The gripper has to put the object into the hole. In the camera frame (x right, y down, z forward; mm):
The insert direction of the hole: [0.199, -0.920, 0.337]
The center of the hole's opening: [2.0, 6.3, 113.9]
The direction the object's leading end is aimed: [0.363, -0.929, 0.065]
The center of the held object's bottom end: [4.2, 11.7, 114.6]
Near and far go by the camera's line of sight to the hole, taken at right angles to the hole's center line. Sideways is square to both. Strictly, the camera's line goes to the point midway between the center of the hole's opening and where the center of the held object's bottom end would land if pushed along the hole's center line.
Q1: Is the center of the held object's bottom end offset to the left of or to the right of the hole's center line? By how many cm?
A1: right, 0.32 cm
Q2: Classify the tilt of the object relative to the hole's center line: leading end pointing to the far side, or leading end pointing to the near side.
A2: near side
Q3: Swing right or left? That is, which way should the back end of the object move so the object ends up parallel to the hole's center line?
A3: right
